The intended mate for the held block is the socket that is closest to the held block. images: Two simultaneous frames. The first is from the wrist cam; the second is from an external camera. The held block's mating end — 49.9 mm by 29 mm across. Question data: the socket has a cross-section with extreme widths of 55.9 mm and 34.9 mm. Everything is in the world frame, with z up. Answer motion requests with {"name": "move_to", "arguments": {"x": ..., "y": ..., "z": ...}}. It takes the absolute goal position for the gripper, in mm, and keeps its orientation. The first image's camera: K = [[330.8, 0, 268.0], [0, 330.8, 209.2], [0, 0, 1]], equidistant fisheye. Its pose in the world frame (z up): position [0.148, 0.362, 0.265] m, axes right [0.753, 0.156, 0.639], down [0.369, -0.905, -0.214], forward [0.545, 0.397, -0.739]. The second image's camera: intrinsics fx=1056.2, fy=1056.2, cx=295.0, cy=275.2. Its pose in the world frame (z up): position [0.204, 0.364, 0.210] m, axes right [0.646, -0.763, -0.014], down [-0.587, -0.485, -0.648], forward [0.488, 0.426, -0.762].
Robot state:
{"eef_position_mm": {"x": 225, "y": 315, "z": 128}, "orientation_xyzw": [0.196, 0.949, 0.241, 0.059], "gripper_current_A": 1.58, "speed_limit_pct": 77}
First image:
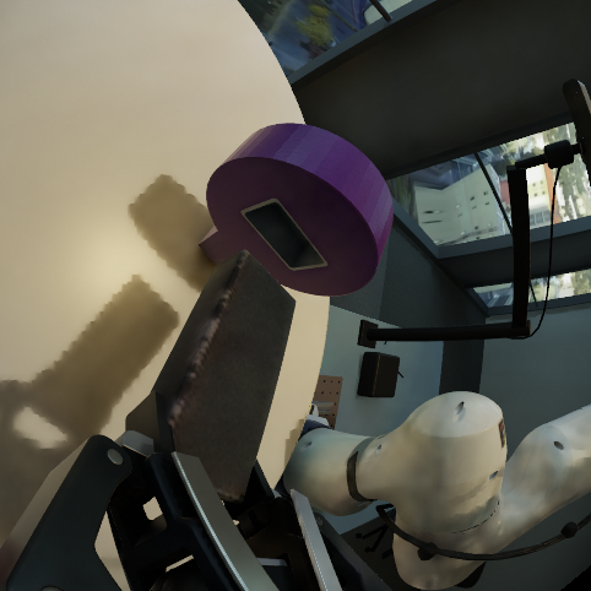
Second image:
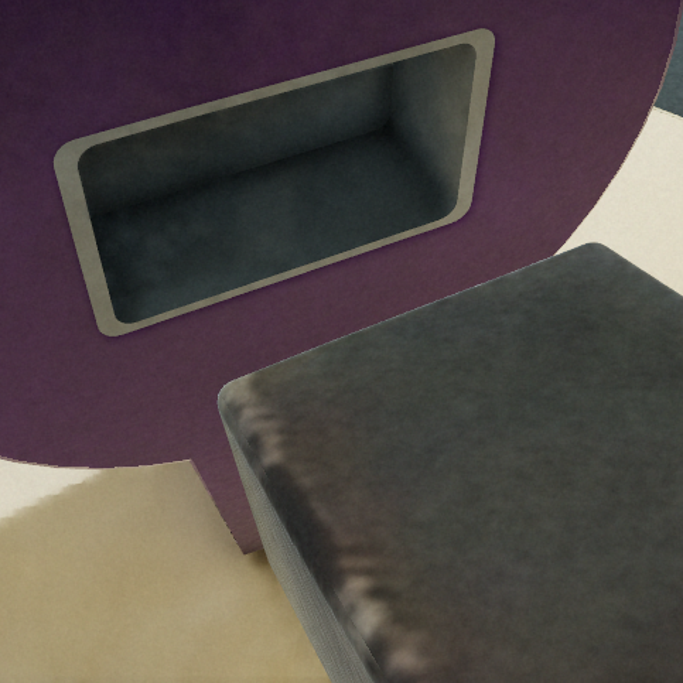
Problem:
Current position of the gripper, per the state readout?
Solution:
{"x": 225, "y": 315, "z": 128}
